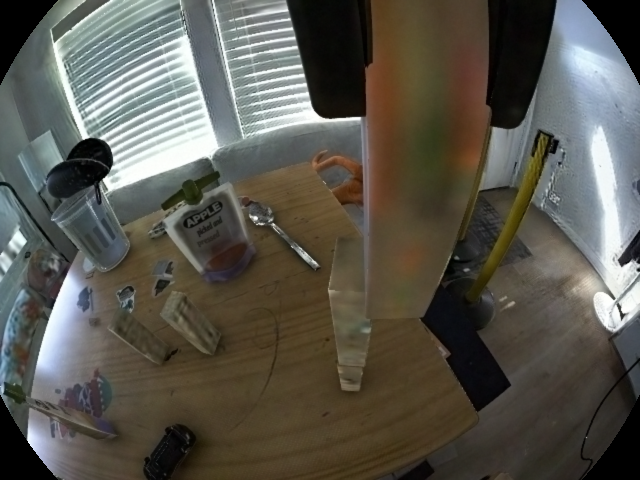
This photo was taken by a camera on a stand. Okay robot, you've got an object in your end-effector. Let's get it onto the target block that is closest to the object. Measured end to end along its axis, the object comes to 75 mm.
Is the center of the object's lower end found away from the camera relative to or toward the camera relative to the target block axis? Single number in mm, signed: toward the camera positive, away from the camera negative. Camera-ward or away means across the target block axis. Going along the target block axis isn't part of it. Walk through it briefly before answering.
Bottom at [391, 278], target block at [354, 261]
Gap along the axis ≈ 8.8 mm
Pushed straight on, it lands at [388, 296]
Its miss has a component of 33.1 px toward the camera
Scale that way ≈ 2.47 px/mm
Offset = 33.1 / 2.47 = 13.4 mm
Answer: 13.4
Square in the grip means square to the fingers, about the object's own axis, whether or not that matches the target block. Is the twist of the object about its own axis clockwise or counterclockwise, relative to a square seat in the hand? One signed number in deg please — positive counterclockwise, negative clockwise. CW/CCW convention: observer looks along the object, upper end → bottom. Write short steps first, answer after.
Across its bottom, its midline runs from [364, 278] to [417, 277]
Square in the fingers, that would run from [364, 277] to [417, 279]
So it's rolled about 3° counterclockwise
Answer: 3
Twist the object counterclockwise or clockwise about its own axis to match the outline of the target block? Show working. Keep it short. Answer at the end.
Across its bottom, its midline runs from [364, 278] to [417, 277]
Matched to the target block, that would run from [364, 277] to [417, 279]
So it's rolled about 3° counterclockwise
Answer: Clockwise
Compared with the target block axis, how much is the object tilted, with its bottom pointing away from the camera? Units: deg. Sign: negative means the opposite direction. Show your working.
If it were straight, the object would be seen about 38° from end-on
It's seen about 36° from end-on
Its upper end leans 38 - 36 = 2° toward the camera, so its bottom points away from the camera
Answer: 2
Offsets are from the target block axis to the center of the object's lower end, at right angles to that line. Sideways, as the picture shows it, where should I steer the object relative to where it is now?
Further left
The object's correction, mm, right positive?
-11.7 mm
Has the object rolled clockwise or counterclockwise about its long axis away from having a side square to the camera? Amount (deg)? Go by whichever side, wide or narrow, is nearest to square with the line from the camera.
14° counterclockwise
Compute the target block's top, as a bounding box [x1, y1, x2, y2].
[327, 235, 376, 292]
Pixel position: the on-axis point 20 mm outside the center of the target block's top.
[352, 214]
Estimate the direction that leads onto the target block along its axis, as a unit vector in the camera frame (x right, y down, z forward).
[0.12, 0.72, 0.68]
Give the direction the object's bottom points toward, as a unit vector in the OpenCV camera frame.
[0.12, 0.70, 0.71]
